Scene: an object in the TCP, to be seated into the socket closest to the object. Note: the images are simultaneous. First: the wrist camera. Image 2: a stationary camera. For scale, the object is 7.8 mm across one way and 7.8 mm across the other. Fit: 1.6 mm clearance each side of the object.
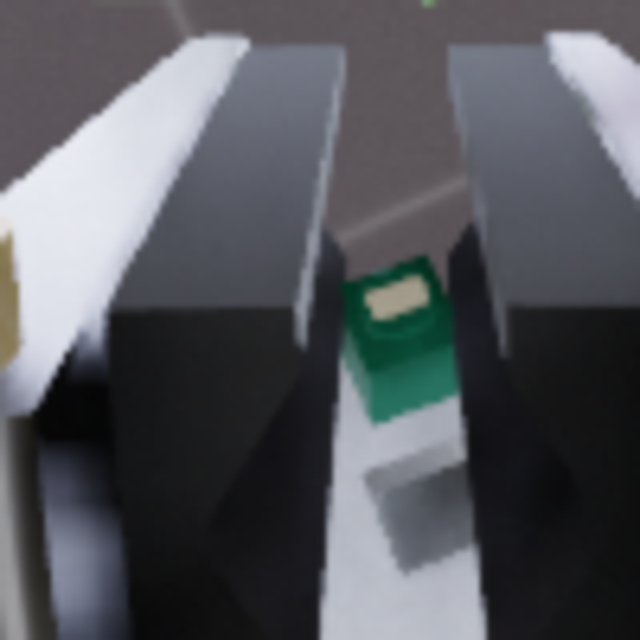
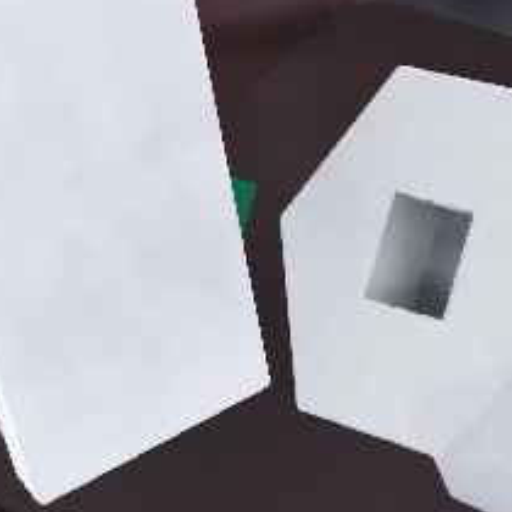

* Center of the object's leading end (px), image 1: [399, 368]
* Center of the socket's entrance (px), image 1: [434, 502]
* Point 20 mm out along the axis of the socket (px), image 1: [432, 421]
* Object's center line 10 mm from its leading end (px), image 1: [398, 309]
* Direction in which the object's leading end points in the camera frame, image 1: [0.00, 0.31, 0.95]
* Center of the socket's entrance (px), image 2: [418, 255]
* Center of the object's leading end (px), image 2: [216, 220]
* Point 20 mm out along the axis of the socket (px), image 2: [271, 210]
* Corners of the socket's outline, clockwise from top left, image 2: [395, 191], [474, 211], [442, 321], [363, 298]
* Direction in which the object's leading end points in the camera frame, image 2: [0.61, 0.22, 0.76]
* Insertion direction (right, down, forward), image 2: [0.59, 0.23, 0.78]
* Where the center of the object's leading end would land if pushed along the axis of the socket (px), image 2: [424, 281]
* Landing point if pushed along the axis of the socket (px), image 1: [408, 489]

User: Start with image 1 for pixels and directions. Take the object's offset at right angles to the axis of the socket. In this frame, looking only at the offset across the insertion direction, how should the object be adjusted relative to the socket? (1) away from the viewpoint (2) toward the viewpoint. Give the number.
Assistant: 2

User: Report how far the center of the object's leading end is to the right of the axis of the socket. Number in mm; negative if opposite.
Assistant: -2

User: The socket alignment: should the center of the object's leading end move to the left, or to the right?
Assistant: Right

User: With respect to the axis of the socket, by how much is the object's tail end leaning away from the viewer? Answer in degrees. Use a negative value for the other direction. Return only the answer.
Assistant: 1.2

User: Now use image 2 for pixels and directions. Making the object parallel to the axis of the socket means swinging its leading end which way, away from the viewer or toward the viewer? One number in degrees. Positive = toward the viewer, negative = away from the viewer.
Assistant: -1.4
